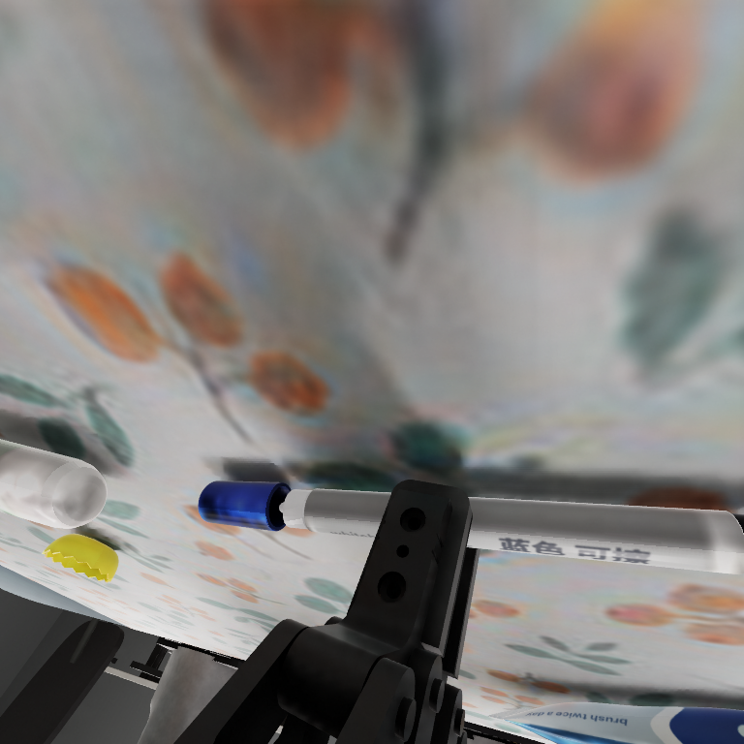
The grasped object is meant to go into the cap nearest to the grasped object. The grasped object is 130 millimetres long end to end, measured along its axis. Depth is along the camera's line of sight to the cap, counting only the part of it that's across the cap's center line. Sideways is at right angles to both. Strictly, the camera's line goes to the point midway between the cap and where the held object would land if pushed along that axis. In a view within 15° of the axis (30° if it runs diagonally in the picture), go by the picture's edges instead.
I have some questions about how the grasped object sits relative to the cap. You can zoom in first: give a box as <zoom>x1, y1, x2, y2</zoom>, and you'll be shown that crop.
<zoom>190, 410, 370, 590</zoom>
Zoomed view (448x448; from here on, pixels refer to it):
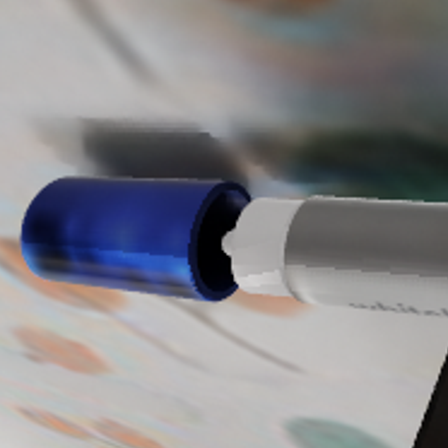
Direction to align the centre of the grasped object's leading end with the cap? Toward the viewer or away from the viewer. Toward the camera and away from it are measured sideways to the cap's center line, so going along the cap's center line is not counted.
away
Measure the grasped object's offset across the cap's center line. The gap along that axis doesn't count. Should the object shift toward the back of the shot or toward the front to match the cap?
Toward the back
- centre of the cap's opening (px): [226, 240]
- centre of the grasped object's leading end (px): [224, 242]
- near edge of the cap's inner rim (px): [197, 238]
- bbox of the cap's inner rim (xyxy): [196, 190, 253, 292]
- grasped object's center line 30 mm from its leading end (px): [421, 257]
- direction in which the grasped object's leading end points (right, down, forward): [-0.93, 0.06, 0.36]
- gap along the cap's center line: 0.9 mm
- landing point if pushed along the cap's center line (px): [219, 241]
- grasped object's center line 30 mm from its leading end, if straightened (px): [420, 257]
